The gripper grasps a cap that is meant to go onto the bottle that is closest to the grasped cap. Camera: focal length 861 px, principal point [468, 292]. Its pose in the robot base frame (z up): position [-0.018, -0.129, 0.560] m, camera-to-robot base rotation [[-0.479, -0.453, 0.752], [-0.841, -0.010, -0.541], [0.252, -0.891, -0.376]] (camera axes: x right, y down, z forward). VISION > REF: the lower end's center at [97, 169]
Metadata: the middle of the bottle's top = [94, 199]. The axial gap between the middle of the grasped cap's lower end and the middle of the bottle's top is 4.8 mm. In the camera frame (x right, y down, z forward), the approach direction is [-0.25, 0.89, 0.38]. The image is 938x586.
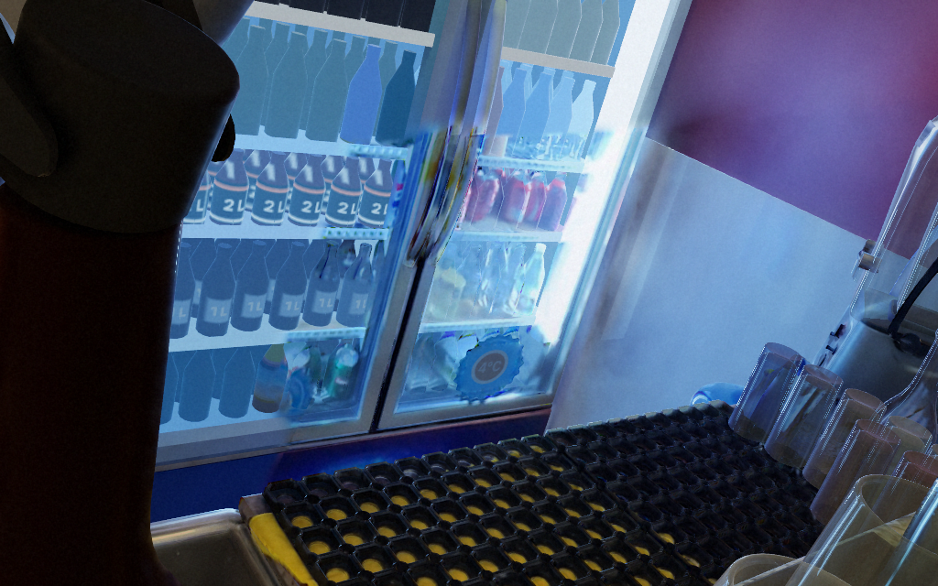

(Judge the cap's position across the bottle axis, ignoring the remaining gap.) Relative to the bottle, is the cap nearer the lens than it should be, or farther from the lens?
Farther
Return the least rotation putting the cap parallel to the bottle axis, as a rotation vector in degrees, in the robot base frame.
[-7, 16, 0]
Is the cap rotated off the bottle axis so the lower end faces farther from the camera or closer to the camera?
Farther
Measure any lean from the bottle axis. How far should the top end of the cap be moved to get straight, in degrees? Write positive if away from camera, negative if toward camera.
+15°
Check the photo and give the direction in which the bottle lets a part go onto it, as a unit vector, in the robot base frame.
[0.00, 0.00, -1.00]
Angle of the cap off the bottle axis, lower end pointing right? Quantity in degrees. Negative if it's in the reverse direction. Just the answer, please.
-10
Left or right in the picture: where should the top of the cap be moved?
Left
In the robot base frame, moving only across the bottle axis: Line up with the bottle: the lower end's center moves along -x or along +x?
-x
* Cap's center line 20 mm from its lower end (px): [132, 63]
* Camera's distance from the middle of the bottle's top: 15.3 cm
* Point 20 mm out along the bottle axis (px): [106, 77]
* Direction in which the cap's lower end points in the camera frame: [-0.48, 0.72, 0.50]
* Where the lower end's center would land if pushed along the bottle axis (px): [94, 197]
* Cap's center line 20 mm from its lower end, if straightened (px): [108, 45]
